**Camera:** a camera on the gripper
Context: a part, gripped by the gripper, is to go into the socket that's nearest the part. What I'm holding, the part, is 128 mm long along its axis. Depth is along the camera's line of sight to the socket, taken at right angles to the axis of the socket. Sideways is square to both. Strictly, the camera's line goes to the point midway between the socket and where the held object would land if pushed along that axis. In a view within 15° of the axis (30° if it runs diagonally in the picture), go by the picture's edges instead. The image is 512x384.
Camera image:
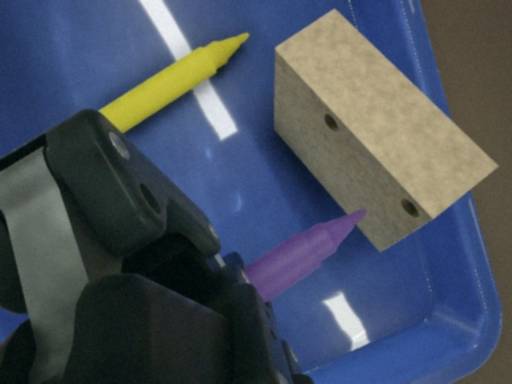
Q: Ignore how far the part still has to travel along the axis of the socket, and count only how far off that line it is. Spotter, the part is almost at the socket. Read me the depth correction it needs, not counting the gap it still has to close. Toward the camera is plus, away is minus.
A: +9 mm
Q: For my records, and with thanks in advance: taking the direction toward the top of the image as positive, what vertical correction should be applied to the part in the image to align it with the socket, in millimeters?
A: -9 mm
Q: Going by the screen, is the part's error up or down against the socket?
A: The error is up on the screen.
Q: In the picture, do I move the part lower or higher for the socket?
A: Move it lower in the picture.
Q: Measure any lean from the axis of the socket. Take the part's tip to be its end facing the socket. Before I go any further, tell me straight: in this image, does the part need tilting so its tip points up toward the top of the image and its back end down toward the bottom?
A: Yes
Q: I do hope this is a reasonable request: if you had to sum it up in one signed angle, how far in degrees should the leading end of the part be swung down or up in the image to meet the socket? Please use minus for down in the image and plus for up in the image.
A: +3.8°
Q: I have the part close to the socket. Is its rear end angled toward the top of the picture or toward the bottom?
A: Top
